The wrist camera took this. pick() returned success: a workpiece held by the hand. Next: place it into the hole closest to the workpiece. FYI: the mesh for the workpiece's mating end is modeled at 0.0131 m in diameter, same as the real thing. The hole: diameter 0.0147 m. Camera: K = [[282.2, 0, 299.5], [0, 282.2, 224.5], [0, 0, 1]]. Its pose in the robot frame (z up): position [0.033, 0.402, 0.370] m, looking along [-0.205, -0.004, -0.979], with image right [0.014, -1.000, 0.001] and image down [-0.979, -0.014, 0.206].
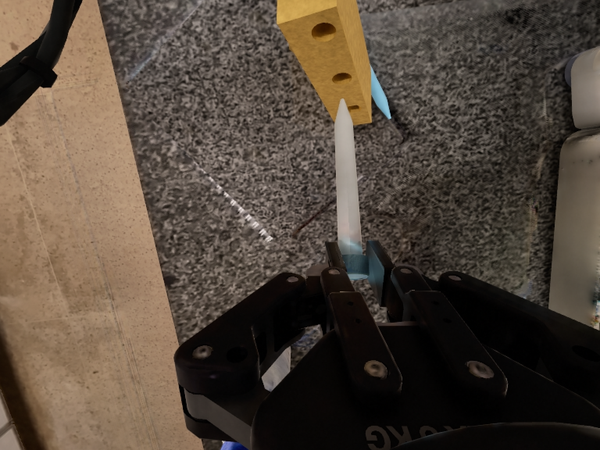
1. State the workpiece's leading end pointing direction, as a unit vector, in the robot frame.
[0.84, 0.00, -0.54]
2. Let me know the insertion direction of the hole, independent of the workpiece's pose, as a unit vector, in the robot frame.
[0.96, 0.00, -0.30]
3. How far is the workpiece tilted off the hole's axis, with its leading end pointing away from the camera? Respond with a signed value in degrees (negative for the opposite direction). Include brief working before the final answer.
If it were straight, the workpiece would be seen about 61° from end-on
It's seen about 46° from end-on
Its tail end leans 61 - 46 = 15° closer to the camera, so its leading end points farther from the camera
Answer: 15
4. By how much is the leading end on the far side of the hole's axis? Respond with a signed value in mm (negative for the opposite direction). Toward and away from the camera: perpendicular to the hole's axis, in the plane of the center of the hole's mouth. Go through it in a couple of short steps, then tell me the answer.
Leading end at (342, 100), hole at (341, 78)
Gap along the axis ≈ 16.9 mm
Pushed straight in, it lands at (342, 78)
Its miss has a component of 0.0 px closer to the camera
Scale that way ≈ 0.8 px/mm
Offset = 0.0 / 0.8 = 0.0 mm
Answer: 0.0
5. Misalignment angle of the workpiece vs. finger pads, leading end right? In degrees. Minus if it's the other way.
1
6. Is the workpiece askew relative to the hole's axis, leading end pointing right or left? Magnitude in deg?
left, 2°
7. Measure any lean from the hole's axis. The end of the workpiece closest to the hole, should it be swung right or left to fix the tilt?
It should be swung right.
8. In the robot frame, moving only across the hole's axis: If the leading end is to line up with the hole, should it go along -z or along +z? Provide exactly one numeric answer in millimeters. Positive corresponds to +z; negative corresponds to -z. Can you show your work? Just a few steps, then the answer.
Move right ≈ -0.2 mm, along [0.04, -0.99, 0.15]
Move farther from the camera ≈ 0.0 mm, along [-0.29, -0.15, -0.94]
z: -0.2 × 0.15 + 0.0 × -0.94 = 0.0 mm
Answer: 0.0
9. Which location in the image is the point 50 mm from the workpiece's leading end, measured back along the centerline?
(345, 156)
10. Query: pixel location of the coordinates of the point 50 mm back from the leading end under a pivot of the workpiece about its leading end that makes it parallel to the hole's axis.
(342, 164)
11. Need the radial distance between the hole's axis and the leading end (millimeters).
0.3 mm
